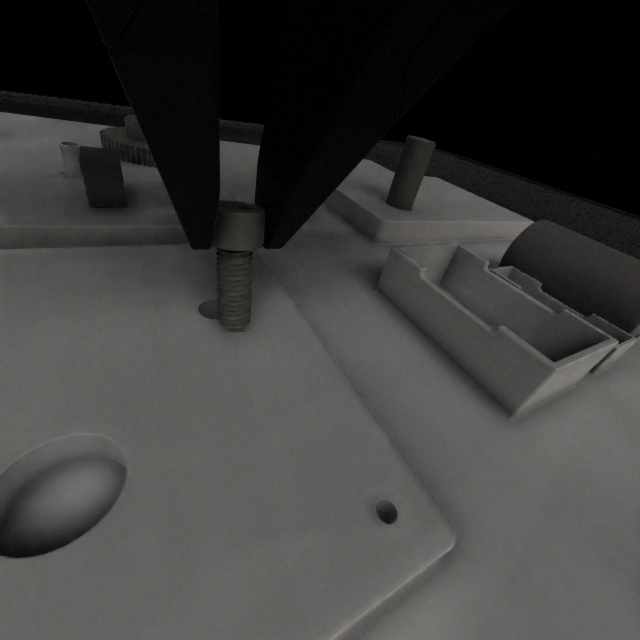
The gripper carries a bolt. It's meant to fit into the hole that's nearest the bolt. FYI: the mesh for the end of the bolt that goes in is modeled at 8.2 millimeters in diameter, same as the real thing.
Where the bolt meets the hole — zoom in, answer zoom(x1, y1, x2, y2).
zoom(160, 240, 370, 450)
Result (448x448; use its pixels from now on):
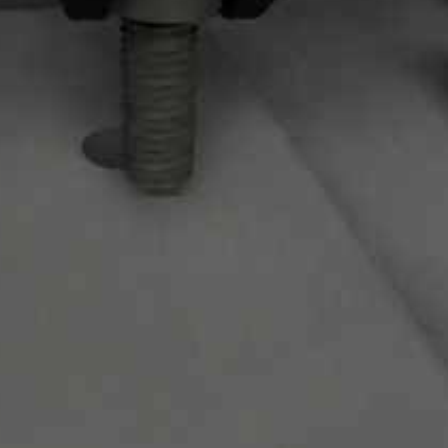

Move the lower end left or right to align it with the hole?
left

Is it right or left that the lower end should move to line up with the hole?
left

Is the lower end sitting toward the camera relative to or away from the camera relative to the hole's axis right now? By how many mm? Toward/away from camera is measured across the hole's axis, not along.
toward, 8 mm

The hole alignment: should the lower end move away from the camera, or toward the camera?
away

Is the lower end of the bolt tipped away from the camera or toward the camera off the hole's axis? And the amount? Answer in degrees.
toward, 9°

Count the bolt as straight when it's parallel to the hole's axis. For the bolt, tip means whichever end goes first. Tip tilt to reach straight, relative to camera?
9° away from the camera.

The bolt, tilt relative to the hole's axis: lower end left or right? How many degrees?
right, 2°

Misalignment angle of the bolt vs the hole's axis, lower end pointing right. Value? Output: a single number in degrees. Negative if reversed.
2
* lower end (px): (158, 171)
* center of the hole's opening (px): (119, 146)
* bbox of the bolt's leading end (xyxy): [122, 155, 193, 189]
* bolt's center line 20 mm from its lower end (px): (159, 8)
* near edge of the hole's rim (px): (117, 168)
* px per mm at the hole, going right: 8.2
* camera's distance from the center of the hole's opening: 9.1 cm
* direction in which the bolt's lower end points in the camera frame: [-0.14, 0.87, 0.47]
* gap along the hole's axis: 2 mm
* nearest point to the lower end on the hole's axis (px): (119, 132)
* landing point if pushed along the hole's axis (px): (157, 185)
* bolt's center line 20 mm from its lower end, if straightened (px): (166, 20)
